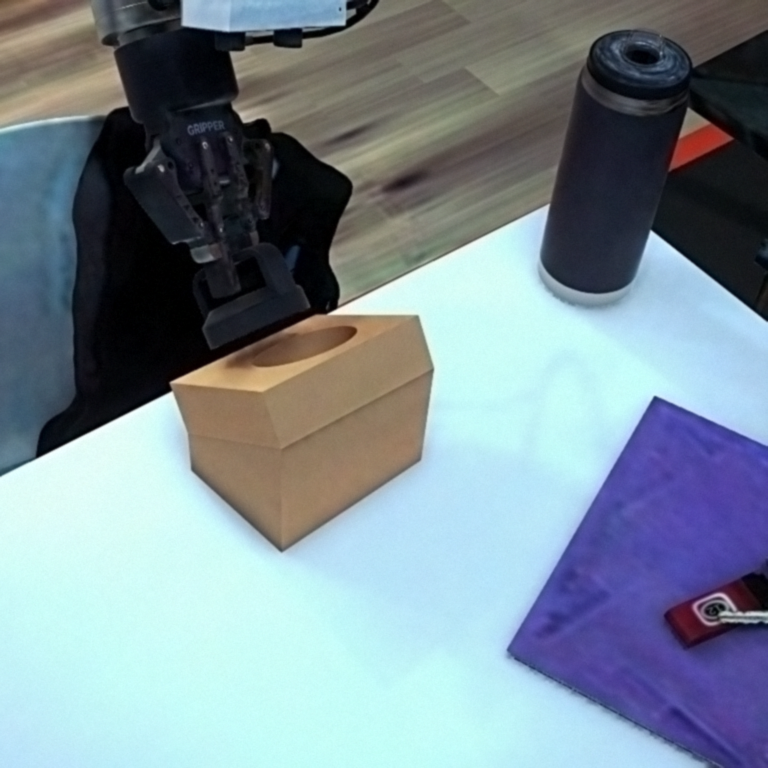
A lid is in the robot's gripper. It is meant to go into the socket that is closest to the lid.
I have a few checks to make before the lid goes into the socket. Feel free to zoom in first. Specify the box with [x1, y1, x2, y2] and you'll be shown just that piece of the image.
[90, 210, 400, 520]
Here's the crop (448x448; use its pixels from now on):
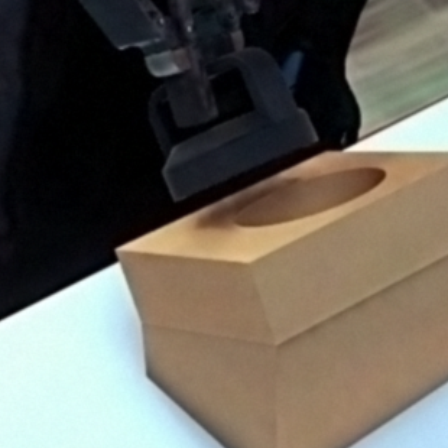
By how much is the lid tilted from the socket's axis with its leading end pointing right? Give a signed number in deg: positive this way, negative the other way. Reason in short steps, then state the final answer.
Leading end at (246, 170)
30 mm back along its center line: (221, 113)
If it were straight, that would be at (227, 112)
The difference has a component of 5.8 px left
At about 2.09 px/mm, that's 5.8 / 2.09 = 2.8 mm
Its rear end leans asin(2.8 / 30) = 5° that way, so its leading end points right
Answer: 5
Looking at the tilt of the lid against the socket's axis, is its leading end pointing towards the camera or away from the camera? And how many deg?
towards, 12°
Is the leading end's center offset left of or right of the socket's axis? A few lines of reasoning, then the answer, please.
Leading end at (246, 170), socket at (310, 196)
Gap along the axis ≈ 18.2 mm
Pushed straight in, it lands at (258, 205)
Its miss has a component of 51.6 px left
Scale that way ≈ 2.08 px/mm
Offset = 51.6 / 2.08 = 24.8 mm
Answer: left
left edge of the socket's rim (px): (233, 221)
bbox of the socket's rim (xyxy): [234, 167, 385, 227]
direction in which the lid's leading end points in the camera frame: [0.39, 0.92, 0.08]
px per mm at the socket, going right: 2.1
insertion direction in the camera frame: [0.28, 0.92, 0.27]
